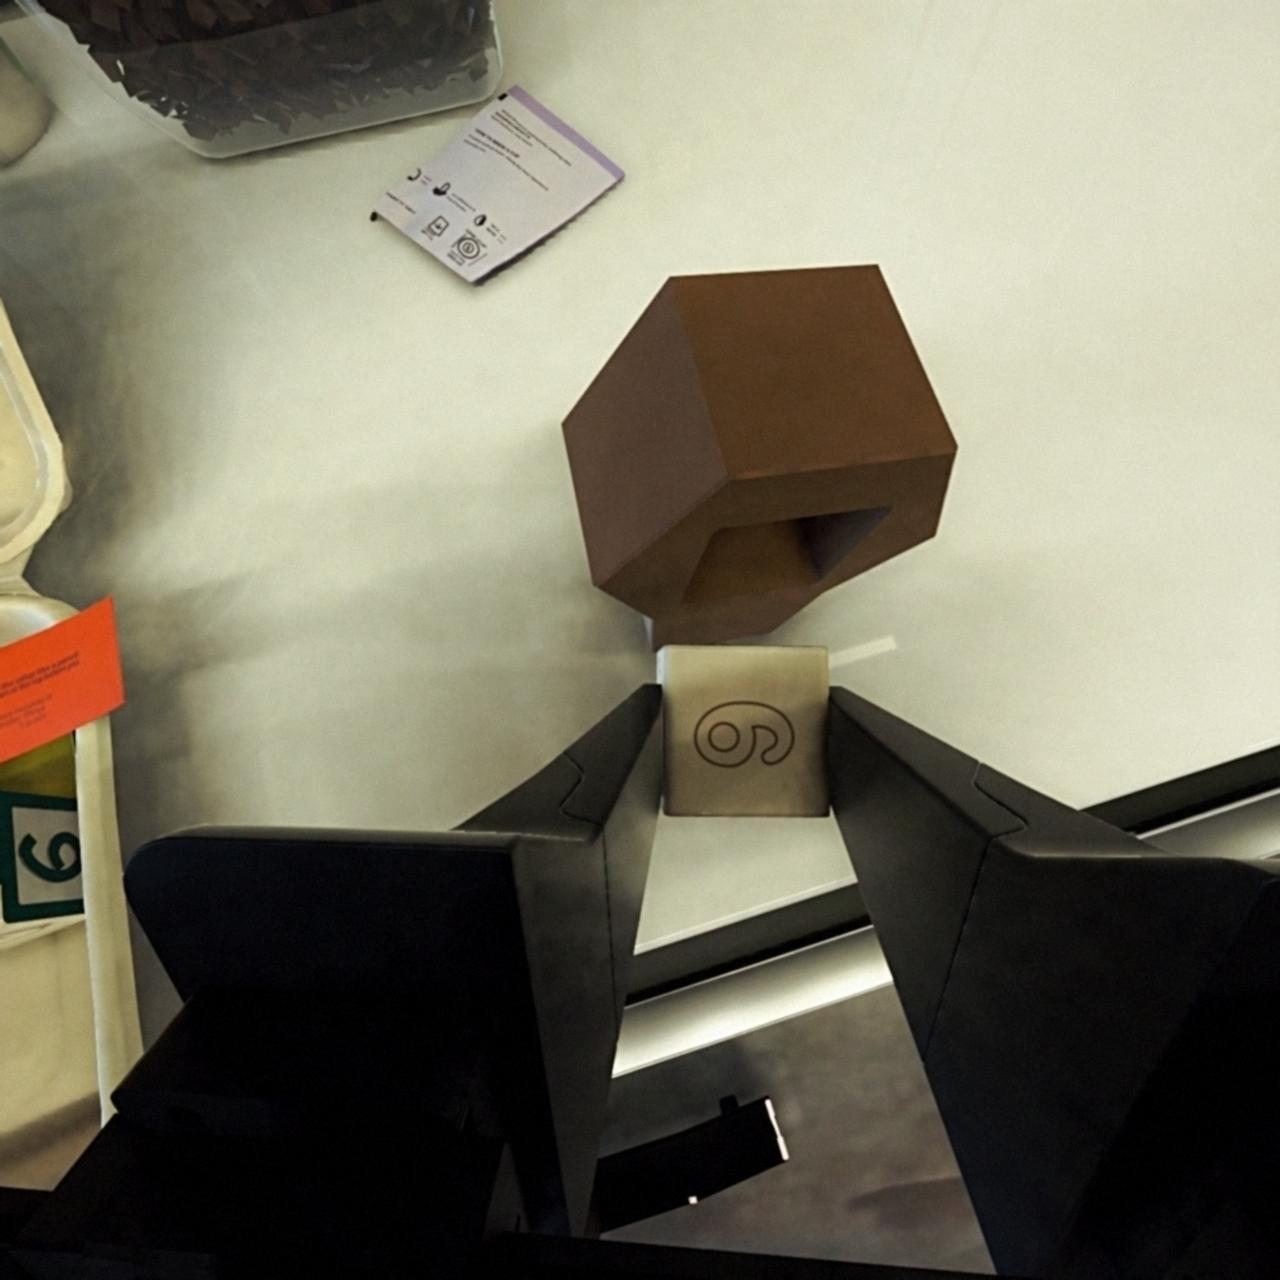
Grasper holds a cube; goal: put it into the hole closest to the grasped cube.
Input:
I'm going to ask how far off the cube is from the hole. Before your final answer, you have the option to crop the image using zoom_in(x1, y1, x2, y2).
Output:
zoom_in(510, 410, 1050, 950)
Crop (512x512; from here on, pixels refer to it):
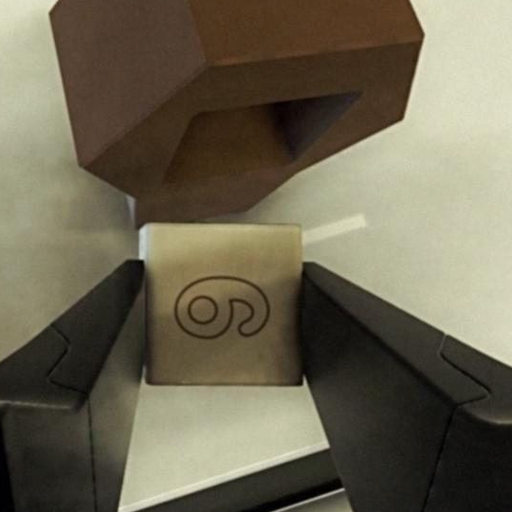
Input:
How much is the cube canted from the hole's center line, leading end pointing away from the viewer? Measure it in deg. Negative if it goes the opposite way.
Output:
-9.4
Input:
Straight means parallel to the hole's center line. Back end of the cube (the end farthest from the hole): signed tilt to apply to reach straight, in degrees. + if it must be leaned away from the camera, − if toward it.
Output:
-9.4°
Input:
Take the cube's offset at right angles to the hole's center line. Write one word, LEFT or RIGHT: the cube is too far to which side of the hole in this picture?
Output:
LEFT
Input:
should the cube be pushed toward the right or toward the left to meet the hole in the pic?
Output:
toward the right
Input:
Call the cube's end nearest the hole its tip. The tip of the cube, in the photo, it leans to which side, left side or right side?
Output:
right
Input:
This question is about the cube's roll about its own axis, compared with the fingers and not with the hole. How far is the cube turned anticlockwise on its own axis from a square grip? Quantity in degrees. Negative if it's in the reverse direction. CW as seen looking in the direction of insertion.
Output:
-5.3
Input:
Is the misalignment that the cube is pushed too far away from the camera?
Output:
Yes
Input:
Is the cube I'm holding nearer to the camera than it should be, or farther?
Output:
It's farther than it should be.
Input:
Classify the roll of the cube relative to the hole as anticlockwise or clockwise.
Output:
anticlockwise
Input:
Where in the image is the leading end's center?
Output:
(211, 227)
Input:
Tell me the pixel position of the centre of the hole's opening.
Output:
(251, 143)
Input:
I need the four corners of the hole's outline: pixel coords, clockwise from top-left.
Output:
(193, 113), (368, 89), (292, 164), (159, 185)
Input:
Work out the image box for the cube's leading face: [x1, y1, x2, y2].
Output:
[139, 222, 304, 231]
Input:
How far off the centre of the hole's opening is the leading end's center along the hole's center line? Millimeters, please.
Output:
12.3 mm
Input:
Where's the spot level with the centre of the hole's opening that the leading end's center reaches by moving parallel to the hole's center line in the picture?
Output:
(197, 175)
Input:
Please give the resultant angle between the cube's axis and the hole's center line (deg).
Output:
17.9
